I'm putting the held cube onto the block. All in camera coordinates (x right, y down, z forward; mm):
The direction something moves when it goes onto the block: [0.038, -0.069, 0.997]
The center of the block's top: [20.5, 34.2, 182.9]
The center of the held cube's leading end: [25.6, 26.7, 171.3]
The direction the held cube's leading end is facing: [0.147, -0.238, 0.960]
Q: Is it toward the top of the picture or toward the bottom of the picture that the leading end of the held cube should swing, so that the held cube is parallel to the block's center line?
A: Down

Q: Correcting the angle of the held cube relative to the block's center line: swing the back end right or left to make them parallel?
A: Right

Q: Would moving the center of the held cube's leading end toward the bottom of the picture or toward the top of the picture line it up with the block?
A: Down

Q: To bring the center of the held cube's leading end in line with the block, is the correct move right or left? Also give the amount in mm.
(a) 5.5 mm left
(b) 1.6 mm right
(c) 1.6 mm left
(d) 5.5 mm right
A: a
